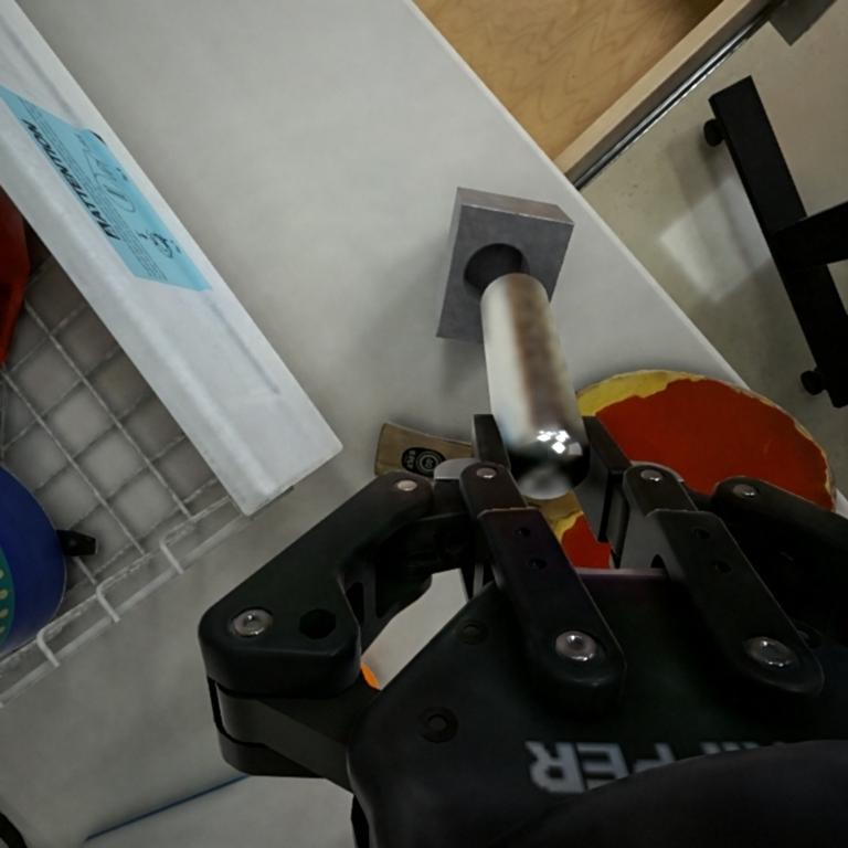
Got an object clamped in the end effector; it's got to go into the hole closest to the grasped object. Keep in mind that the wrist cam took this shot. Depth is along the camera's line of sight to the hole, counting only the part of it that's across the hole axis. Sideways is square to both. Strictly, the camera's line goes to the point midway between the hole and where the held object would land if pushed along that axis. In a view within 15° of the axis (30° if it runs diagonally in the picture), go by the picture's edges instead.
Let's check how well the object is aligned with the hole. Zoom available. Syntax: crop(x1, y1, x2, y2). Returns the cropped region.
crop(340, 170, 660, 490)
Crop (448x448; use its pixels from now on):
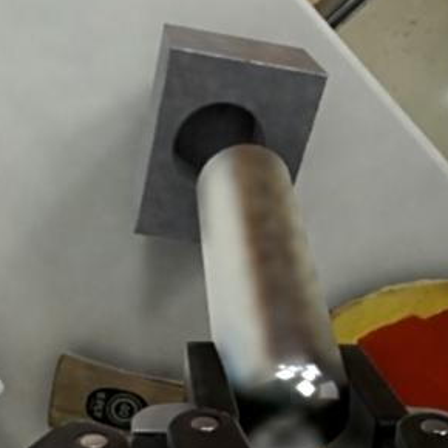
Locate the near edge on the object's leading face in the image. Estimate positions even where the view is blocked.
[227, 145]
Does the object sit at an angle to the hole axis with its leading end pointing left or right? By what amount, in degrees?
Right, 5°
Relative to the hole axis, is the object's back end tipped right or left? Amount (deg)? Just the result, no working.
Left, 5°
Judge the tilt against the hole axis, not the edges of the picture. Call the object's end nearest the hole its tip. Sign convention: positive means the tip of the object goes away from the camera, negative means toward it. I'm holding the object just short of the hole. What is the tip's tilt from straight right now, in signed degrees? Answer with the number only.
-9
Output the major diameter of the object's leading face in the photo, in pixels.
94 px
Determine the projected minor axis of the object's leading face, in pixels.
79 px
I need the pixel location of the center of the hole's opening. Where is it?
[218, 149]
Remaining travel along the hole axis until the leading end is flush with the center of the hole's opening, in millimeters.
20.8 mm
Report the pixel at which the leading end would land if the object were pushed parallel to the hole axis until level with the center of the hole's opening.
[233, 159]
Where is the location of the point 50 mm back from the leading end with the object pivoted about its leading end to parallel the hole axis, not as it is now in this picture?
[271, 262]
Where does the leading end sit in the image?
[242, 184]
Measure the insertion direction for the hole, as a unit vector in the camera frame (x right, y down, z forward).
[0.00, -0.54, 0.84]
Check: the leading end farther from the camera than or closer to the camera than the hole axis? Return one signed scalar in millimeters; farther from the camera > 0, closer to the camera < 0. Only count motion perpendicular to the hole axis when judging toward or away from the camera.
4.6
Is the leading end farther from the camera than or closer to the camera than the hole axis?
Farther
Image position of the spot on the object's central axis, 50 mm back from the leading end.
[263, 295]
